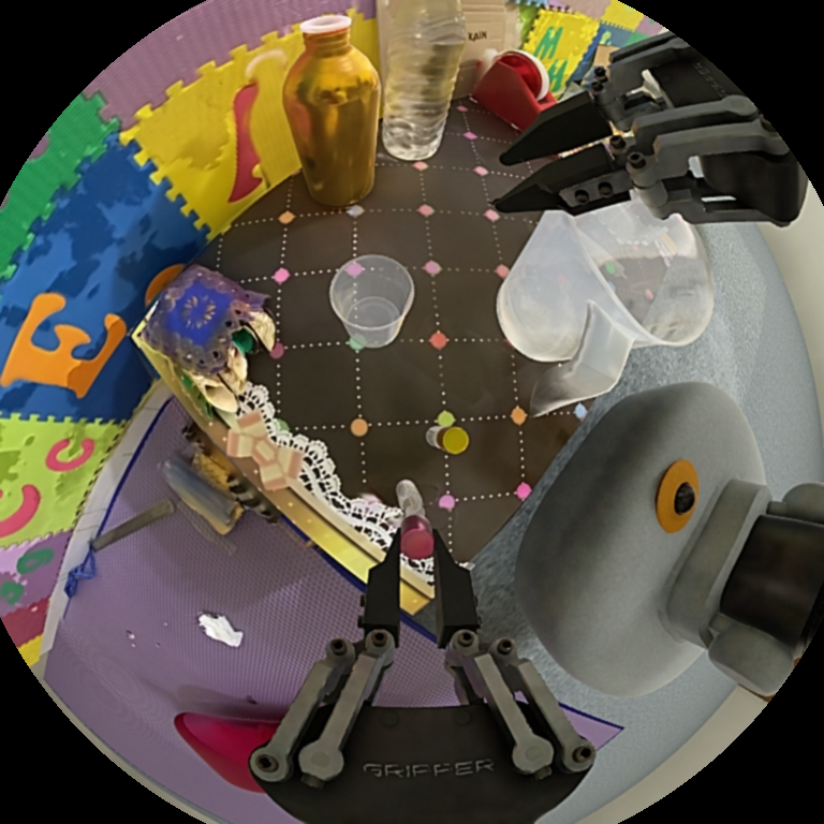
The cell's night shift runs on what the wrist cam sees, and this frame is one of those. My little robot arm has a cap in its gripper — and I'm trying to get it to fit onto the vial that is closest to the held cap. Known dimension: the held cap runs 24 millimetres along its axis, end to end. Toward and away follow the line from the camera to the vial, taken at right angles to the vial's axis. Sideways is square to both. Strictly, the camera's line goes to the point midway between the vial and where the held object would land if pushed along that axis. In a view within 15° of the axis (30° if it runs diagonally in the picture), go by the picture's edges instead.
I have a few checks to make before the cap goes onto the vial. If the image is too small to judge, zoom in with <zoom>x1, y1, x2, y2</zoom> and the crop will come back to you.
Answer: <zoom>350, 470, 460, 580</zoom>
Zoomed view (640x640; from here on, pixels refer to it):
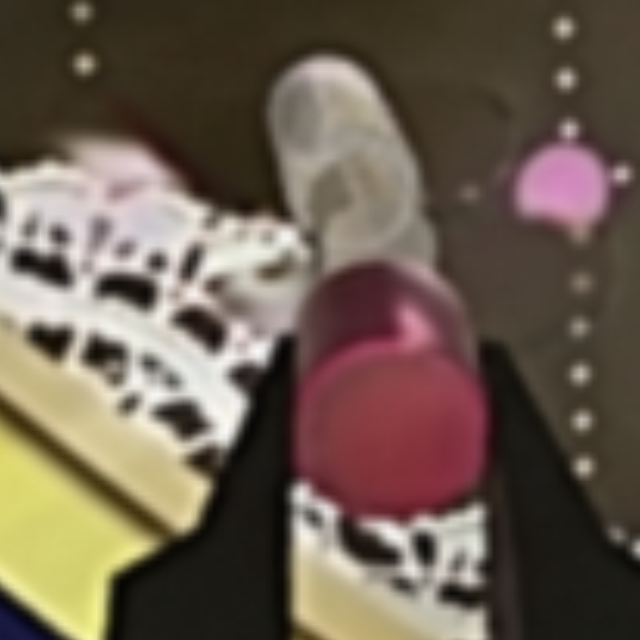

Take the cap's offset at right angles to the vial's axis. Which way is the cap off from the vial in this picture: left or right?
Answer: left

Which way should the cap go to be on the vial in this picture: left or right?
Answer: right

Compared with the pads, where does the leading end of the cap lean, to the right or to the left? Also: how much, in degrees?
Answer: Left, 0.3°
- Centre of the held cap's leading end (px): x=378, y=342
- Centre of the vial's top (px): x=378, y=252
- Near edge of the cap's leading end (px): x=347, y=262
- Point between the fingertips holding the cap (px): x=387, y=345
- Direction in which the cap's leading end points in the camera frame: [-0.03, 0.03, 1.00]
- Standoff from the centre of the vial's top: 30 mm
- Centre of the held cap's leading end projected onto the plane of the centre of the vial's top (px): x=347, y=257
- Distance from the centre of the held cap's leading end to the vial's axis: 3 mm
